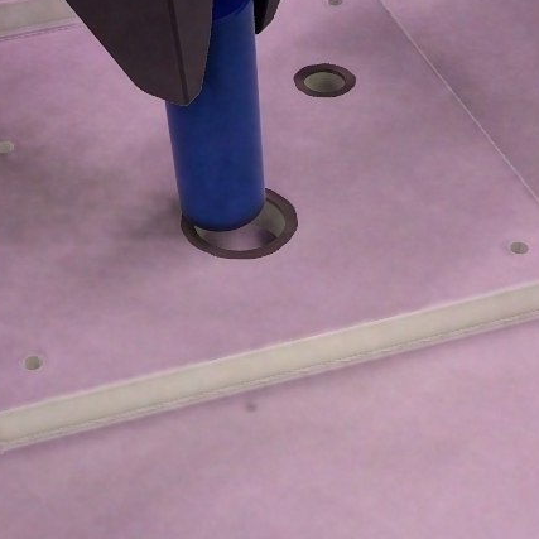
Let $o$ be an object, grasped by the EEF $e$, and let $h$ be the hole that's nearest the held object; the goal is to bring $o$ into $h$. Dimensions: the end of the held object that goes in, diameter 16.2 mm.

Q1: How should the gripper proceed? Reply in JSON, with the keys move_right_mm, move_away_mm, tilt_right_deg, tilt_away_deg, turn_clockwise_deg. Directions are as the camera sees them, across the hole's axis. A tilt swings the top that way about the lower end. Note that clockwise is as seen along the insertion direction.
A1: {"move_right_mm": 3.1, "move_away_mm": -2.2, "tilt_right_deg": 4, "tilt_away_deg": 10, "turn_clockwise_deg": 0}
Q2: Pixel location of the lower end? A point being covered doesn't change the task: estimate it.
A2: (222, 200)
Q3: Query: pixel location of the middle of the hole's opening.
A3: (239, 220)
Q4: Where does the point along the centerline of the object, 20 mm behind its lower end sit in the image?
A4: (214, 124)
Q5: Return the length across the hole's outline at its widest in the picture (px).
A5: 91 px
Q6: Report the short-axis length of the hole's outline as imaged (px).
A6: 59 px
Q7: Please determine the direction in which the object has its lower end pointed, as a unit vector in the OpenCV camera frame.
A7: [0.09, 0.58, 0.81]
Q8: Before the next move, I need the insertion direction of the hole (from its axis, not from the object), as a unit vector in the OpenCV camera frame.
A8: [0.03, 0.71, 0.70]
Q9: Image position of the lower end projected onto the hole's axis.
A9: (239, 207)
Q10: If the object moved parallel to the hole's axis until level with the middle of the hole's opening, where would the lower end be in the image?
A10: (222, 213)
